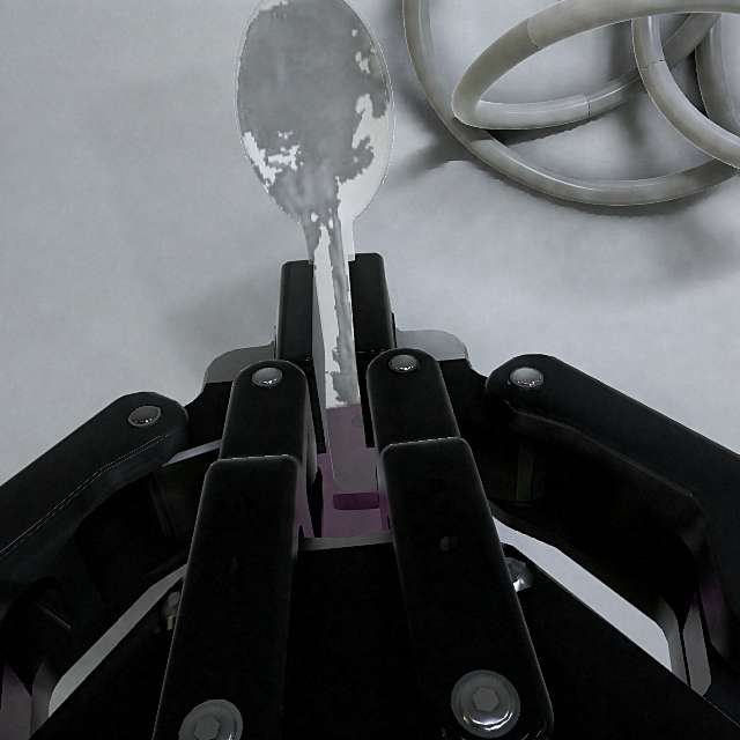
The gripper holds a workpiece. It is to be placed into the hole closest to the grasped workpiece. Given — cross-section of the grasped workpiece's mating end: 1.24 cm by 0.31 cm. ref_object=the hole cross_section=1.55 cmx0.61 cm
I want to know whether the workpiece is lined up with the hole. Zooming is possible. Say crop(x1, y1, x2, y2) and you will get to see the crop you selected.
crop(260, 350, 450, 540)
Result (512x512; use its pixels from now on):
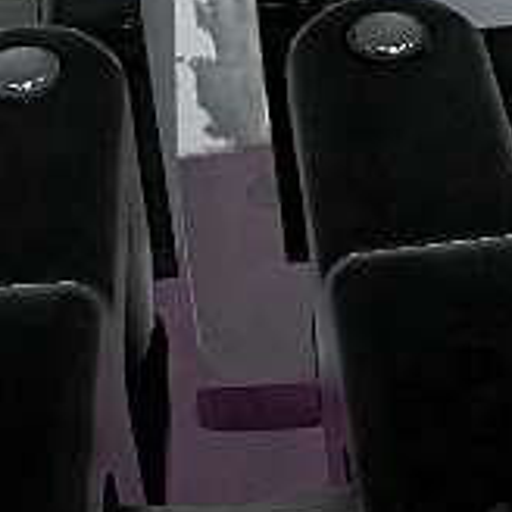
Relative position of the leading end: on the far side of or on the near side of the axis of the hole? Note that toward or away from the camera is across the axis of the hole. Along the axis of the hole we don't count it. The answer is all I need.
Near side
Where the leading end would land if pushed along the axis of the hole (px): (273, 423)
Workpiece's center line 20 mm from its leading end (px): (250, 225)
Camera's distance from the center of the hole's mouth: 20.1 cm
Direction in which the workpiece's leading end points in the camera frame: [0.07, 0.78, 0.62]
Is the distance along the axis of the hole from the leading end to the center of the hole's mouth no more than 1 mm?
No
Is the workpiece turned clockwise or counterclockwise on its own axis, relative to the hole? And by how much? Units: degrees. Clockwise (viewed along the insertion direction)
0°
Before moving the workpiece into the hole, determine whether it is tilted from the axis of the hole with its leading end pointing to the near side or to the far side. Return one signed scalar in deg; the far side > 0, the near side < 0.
1
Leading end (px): (267, 375)
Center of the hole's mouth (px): (272, 407)
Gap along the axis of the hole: 6.8 mm
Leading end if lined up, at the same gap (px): (266, 359)
